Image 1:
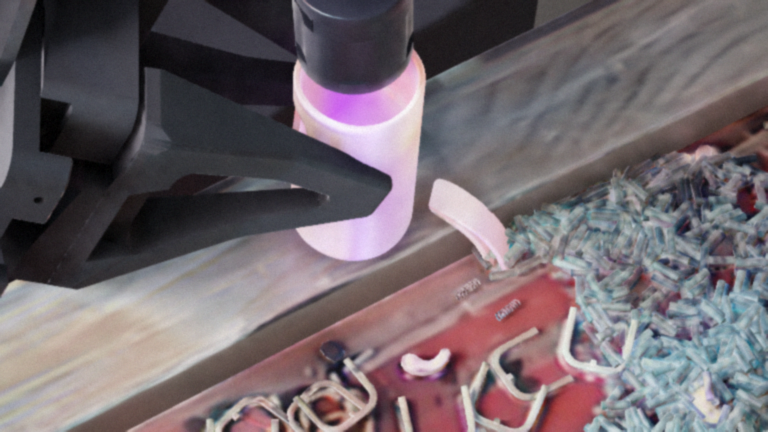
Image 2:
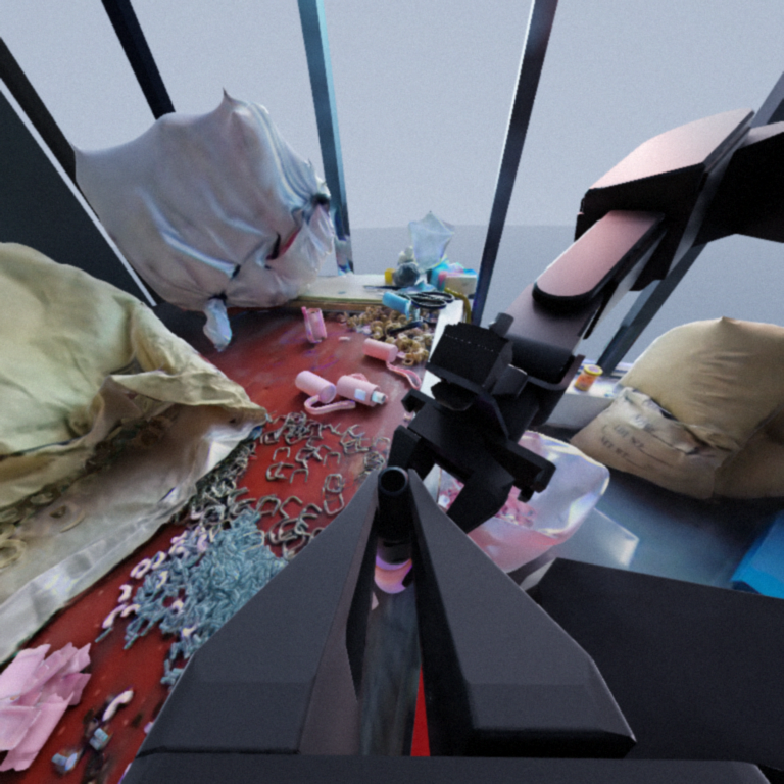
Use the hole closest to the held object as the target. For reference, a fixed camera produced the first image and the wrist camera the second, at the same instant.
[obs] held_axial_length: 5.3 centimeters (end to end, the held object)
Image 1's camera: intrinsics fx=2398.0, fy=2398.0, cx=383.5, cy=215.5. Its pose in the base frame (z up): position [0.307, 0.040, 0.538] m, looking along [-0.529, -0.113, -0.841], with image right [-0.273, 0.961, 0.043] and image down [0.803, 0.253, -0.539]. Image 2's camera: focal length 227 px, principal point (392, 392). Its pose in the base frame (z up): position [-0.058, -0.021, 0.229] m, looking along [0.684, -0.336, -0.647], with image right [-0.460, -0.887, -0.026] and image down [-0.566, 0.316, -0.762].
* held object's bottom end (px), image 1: (354, 47)
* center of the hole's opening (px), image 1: (359, 76)
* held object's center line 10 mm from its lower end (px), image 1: (353, 23)
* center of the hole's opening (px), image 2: (390, 539)
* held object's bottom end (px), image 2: (394, 535)
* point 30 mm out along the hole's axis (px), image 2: (388, 518)
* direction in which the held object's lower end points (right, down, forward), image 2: [0.02, 0.81, 0.59]
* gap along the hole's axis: 8 mm
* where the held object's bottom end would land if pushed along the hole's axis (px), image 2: (394, 540)
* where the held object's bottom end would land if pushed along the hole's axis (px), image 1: (353, 68)
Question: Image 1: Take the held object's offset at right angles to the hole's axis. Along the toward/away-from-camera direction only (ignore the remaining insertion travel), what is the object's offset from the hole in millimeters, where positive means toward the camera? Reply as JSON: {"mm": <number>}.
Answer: {"mm": -2}
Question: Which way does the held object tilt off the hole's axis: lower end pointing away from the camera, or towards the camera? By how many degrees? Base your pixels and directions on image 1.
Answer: 3° away
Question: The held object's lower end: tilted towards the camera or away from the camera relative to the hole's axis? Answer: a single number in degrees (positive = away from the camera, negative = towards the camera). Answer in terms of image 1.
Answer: 3
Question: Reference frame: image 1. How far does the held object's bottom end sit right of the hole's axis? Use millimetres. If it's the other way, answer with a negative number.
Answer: -2
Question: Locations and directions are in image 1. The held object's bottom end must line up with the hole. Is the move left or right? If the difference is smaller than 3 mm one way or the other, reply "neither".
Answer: neither
